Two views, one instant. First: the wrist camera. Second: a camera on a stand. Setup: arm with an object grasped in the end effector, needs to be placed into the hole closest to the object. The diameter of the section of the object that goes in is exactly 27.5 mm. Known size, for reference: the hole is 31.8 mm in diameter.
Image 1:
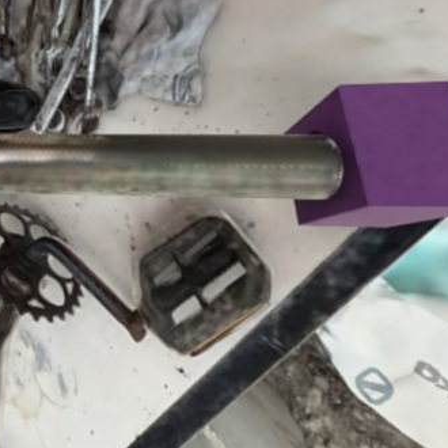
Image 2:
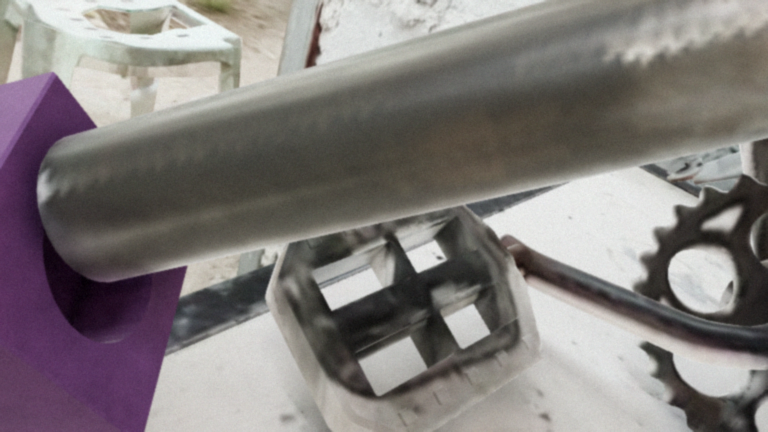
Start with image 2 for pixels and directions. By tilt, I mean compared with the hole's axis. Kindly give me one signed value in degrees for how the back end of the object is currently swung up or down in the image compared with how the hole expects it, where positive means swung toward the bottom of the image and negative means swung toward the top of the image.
-2°
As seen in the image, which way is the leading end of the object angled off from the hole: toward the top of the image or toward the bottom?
bottom
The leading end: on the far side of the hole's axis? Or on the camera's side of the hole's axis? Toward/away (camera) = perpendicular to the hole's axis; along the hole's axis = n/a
camera's side
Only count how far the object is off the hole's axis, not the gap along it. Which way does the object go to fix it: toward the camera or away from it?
Away from the camera, 4 mm.
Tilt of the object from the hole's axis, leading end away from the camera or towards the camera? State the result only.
away
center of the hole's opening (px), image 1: [315, 165]
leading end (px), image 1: [321, 166]
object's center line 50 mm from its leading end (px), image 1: [200, 165]
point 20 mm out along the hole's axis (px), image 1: [268, 165]
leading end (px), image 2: [94, 209]
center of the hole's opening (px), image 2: [104, 260]
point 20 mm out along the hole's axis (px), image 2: [198, 242]
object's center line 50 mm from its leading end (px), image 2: [348, 145]
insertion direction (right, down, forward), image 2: [-0.97, 0.18, 0.18]
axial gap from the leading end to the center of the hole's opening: 0.3 cm
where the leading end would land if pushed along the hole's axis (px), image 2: [79, 212]
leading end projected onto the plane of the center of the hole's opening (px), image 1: [329, 166]
